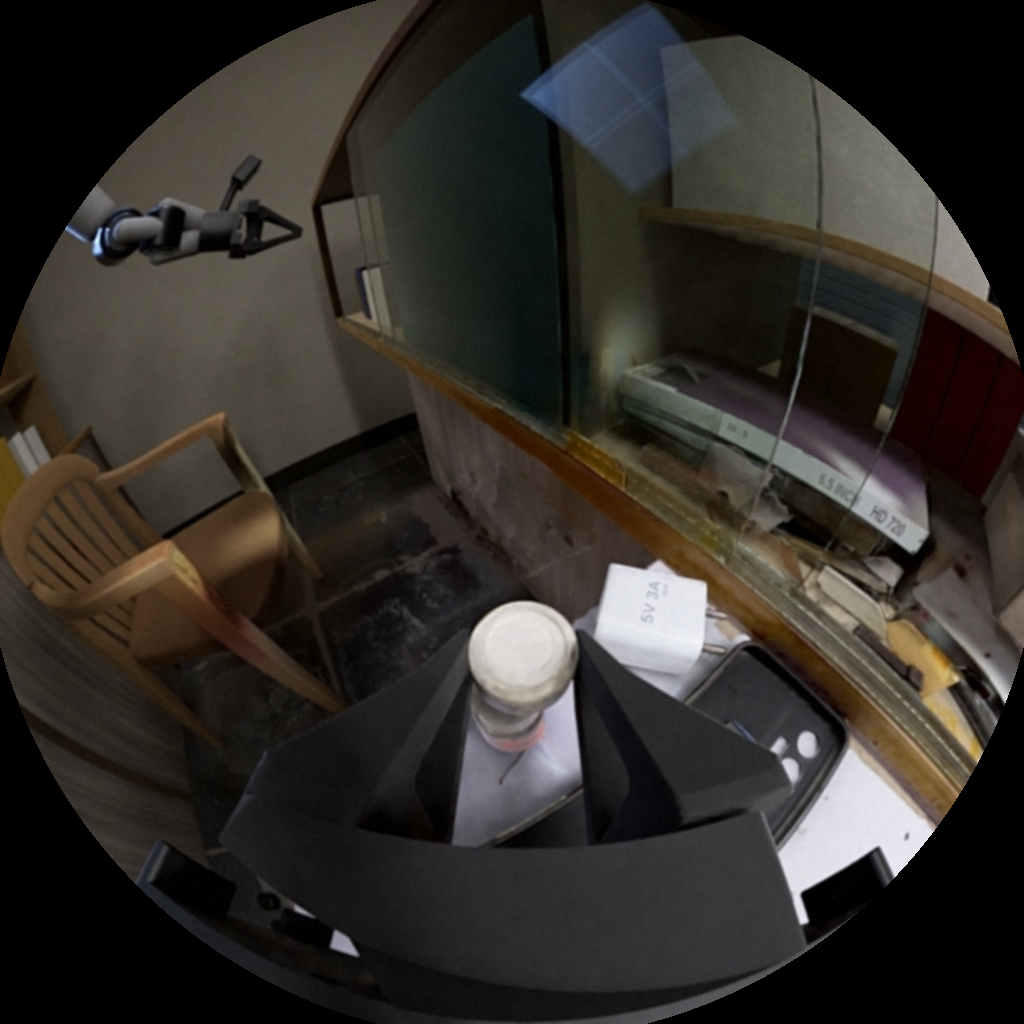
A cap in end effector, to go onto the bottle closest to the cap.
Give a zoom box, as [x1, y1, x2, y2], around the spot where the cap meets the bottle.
[450, 590, 620, 760]
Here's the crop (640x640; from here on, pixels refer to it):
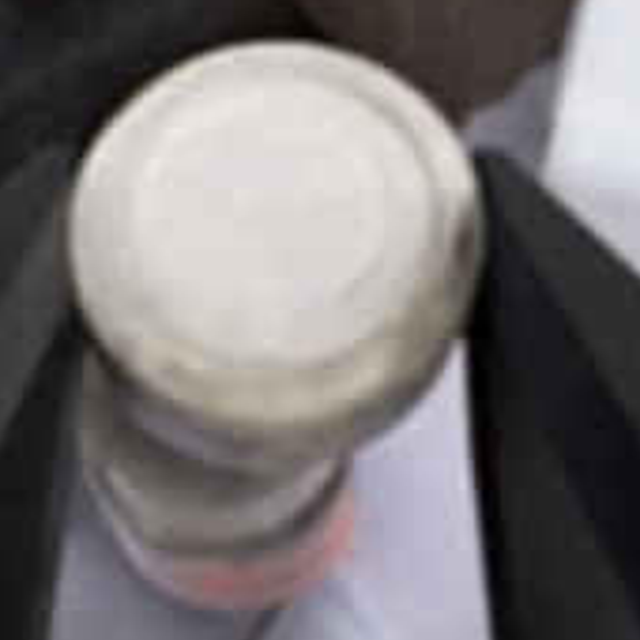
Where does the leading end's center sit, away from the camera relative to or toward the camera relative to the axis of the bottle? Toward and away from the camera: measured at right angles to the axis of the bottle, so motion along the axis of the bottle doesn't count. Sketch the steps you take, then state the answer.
Leading end at (274, 285), bottle at (212, 383)
Gap along the axis ≈ 16.5 mm
Pushed straight on, it lands at (284, 355)
Its miss has a component of 12.9 px away from the camera
Scale that way ≈ 9.89 px/mm
Offset = 12.9 / 9.89 = 1.3 mm
Answer: Away
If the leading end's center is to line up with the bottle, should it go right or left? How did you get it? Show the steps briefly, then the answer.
Leading end at (274, 285), bottle at (212, 383)
Gap along the axis ≈ 16.5 mm
Pushed straight on, it lands at (284, 355)
Its miss has a component of 76.6 px right
Scale that way ≈ 10.96 px/mm
Offset = 76.6 / 10.96 = 7.0 mm
Answer: Left
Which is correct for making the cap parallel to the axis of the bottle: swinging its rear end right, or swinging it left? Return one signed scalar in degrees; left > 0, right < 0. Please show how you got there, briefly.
Leading end at (274, 285)
10 mm back along its center line: (274, 235)
If it were straight, that would be at (267, 233)
The difference has a component of 7.0 px right
At about 13.26 px/mm, that's 7.0 / 13.26 = 0.5 mm
Its rear end leans asin(0.5 / 10) = 3° that way, so its leading end points left
Answer: 3
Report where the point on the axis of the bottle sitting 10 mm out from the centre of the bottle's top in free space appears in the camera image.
(201, 344)
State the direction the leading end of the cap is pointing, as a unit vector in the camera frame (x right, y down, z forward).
[0.03, 0.73, 0.68]
